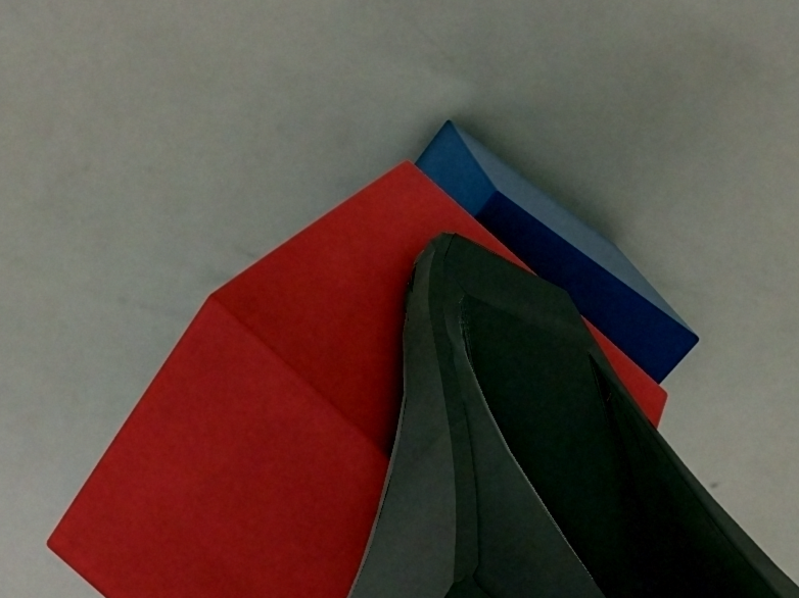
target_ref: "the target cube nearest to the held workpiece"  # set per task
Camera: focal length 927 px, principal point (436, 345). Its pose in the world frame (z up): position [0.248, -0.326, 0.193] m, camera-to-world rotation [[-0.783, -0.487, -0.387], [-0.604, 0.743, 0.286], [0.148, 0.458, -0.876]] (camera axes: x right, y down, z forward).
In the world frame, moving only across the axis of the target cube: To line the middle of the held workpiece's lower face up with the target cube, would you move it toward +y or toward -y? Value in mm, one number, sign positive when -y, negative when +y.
1.4
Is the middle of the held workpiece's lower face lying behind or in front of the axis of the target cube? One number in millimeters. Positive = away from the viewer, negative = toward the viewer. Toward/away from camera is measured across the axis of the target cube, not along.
-16.2
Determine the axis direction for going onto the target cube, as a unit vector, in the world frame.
[0.00, 0.00, -1.00]
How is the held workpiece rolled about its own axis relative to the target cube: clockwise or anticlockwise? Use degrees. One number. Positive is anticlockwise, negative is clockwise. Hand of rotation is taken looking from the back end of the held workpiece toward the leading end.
0.6
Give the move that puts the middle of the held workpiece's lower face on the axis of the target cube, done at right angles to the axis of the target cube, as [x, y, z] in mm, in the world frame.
[-20.1, -1.4, 0.0]
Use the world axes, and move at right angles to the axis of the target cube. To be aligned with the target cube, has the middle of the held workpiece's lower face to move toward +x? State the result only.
no
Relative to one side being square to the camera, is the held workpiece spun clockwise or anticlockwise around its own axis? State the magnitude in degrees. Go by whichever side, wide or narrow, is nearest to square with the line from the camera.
clockwise, 5.1 degrees
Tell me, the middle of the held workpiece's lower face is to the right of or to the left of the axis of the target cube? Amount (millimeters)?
left, 12.0 mm
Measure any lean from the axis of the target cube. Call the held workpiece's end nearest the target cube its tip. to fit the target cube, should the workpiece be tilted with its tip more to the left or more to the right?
left
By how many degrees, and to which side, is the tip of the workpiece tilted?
27.9° to the right
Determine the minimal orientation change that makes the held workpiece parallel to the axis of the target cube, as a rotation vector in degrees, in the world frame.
[18, -23, 0]
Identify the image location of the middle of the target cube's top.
(516, 375)
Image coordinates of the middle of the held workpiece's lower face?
(440, 378)
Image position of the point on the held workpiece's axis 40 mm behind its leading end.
(321, 532)
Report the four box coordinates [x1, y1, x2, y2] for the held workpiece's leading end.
[248, 155, 671, 560]
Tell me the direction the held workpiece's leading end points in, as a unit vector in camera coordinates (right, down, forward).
[0.36, -0.43, 0.83]
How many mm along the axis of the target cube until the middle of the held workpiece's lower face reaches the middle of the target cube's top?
18.5 mm
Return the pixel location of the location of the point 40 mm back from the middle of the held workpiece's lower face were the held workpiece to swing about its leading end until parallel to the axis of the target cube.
(491, 544)
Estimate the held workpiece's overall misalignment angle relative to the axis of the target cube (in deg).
29.7 degrees
